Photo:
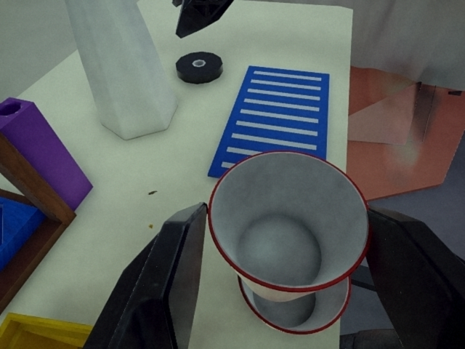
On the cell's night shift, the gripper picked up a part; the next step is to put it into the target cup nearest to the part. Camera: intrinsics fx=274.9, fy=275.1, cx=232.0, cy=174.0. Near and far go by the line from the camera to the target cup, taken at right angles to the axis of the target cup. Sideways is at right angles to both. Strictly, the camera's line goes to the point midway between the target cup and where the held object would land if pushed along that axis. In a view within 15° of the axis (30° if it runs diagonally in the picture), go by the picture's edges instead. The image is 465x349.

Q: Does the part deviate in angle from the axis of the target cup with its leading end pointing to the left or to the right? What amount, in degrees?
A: right, 1 degree

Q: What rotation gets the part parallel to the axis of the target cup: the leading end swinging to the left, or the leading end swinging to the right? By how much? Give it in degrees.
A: left, 1 degree
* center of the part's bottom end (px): (276, 262)
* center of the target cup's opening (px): (293, 270)
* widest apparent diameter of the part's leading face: 77 px
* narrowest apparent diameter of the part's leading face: 71 px
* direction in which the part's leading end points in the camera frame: [0.06, 0.62, 0.78]
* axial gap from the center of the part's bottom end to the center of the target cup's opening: 3.4 mm
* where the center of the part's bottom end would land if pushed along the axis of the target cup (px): (276, 265)
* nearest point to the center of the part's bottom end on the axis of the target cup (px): (294, 268)
